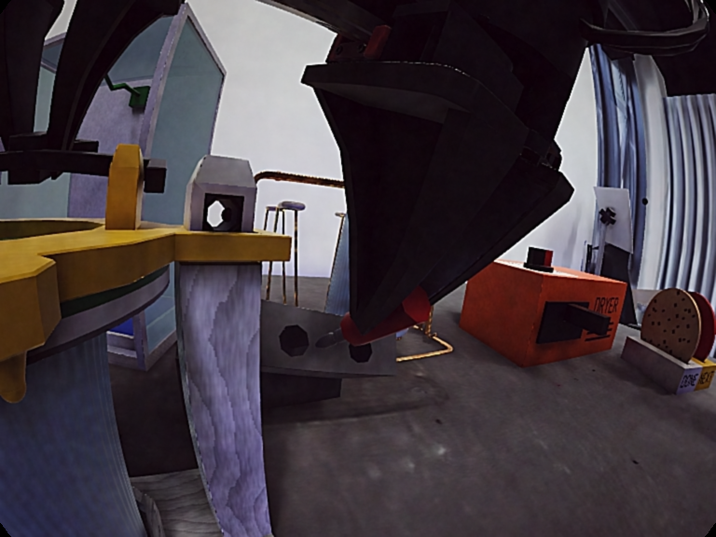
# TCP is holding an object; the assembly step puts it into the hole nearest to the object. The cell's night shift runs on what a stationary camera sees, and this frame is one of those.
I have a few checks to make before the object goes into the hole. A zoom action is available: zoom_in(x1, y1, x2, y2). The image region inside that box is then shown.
zoom_in(250, 270, 370, 390)
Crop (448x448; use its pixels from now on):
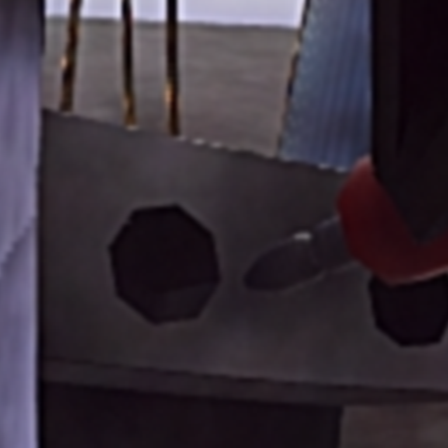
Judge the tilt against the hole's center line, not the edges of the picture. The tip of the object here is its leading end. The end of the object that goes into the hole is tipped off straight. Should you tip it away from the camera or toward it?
away
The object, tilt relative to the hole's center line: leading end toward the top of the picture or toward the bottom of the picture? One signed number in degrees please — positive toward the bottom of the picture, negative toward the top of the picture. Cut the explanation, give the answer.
+6
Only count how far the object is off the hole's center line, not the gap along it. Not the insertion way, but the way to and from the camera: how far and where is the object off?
10.4 mm too far from the camera
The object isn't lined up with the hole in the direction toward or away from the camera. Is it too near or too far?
Too far
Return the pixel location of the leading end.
(251, 280)
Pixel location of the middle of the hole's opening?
(166, 264)
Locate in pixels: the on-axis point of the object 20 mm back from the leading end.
(332, 246)
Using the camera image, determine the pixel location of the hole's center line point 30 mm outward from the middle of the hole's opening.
(280, 234)
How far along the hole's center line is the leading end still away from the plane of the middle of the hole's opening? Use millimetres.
2.6 mm
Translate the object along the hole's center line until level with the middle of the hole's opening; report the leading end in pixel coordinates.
(242, 282)
